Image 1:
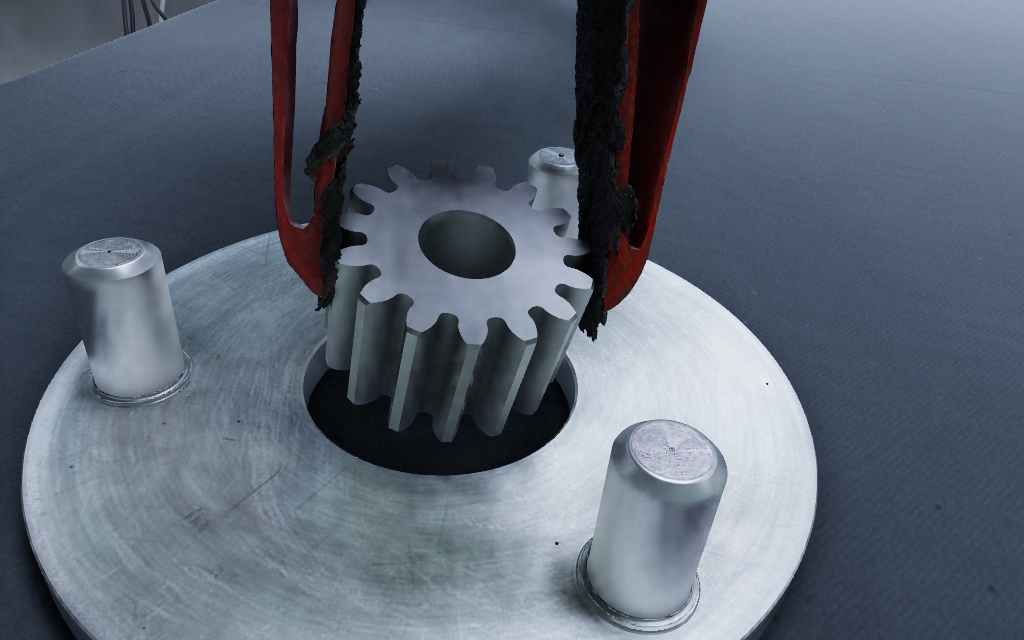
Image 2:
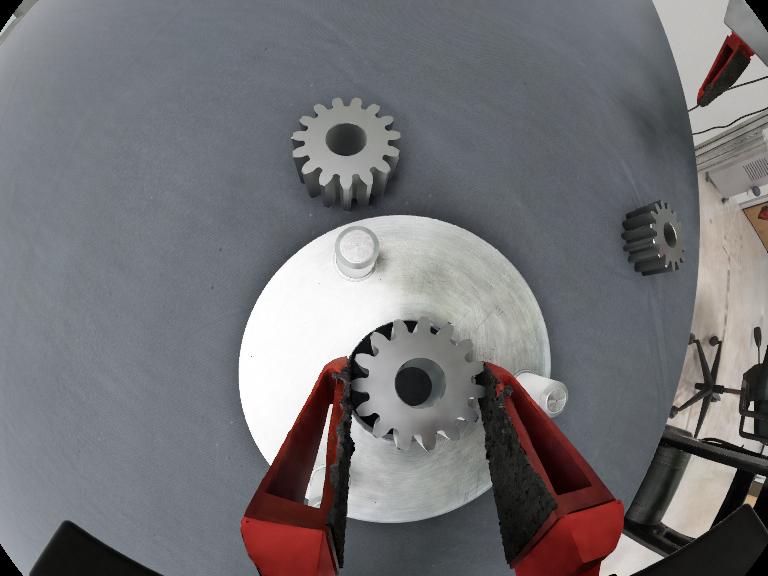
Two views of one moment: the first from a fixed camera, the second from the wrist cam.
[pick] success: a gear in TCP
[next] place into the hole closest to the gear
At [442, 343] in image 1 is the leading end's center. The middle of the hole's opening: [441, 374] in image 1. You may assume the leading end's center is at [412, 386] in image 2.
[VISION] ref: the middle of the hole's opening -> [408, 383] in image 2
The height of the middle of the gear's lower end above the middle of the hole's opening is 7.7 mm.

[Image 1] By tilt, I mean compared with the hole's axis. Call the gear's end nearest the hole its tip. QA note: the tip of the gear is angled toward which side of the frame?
Left

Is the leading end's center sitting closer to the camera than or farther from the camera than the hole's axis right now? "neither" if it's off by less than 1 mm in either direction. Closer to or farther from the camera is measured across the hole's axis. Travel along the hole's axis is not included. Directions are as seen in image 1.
neither

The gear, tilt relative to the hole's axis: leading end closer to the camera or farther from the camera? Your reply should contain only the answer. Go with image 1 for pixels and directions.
Farther
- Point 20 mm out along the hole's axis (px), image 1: [444, 284]
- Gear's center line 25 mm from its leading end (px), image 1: [467, 244]
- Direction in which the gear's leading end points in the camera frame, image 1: [-0.22, 0.65, 0.73]
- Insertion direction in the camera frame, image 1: [-0.08, 0.82, 0.56]
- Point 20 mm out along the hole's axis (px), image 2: [419, 395]
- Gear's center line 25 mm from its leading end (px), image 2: [420, 383]
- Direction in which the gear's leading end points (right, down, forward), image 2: [-0.02, 0.34, 0.94]
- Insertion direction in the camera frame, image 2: [-0.11, 0.09, 0.99]
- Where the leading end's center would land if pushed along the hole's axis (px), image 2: [408, 382]
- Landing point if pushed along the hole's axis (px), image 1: [441, 376]
